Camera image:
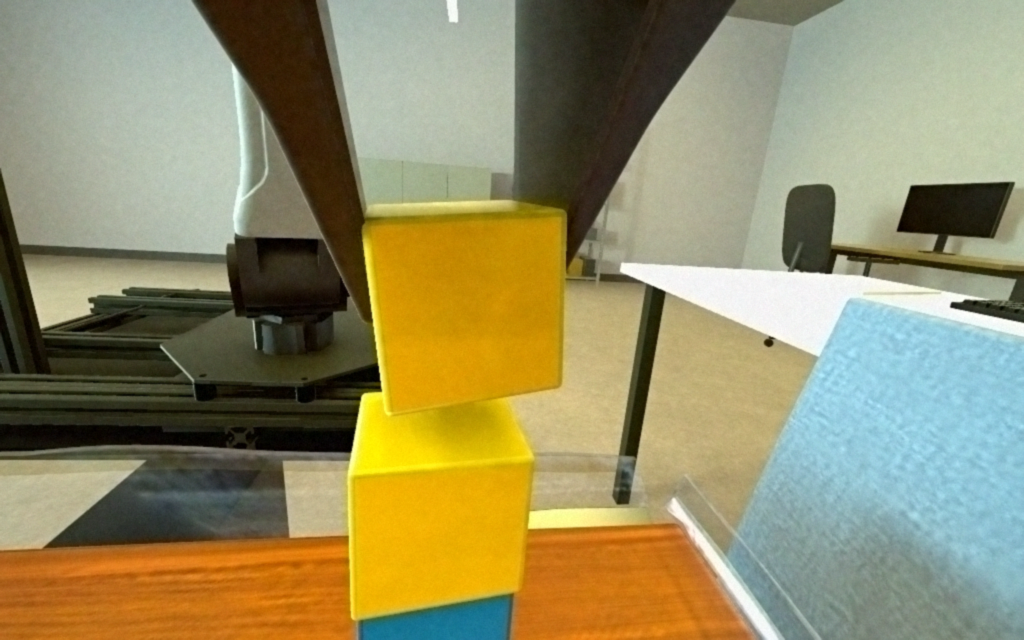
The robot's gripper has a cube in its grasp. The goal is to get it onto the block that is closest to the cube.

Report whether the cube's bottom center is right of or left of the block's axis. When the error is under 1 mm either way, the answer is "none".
Right

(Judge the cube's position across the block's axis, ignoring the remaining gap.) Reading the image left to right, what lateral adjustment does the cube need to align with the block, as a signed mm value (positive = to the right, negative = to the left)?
-4 mm

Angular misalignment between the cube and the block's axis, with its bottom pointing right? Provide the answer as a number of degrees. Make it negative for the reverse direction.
5

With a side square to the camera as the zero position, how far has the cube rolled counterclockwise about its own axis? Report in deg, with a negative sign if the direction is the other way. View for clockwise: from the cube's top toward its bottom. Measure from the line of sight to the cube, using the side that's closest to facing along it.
9

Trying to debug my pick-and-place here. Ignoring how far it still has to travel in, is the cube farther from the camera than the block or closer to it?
Farther

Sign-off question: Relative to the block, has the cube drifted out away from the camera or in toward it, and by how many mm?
Out away from the camera, 2 mm

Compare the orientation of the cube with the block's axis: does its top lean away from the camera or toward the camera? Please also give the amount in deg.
Toward, 3°

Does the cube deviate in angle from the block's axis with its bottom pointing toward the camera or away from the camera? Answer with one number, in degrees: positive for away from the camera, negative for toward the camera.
3

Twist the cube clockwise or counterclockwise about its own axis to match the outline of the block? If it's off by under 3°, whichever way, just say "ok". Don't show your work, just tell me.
ok
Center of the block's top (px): (439, 420)
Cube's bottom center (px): (464, 365)
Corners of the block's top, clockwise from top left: (361, 390), (501, 384), (540, 458), (343, 476)
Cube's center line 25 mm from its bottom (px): (455, 232)
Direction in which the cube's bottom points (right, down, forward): [0.02, 0.94, 0.33]
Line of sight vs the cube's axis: 65°
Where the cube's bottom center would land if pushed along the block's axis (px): (461, 415)
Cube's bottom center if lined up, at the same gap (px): (441, 369)
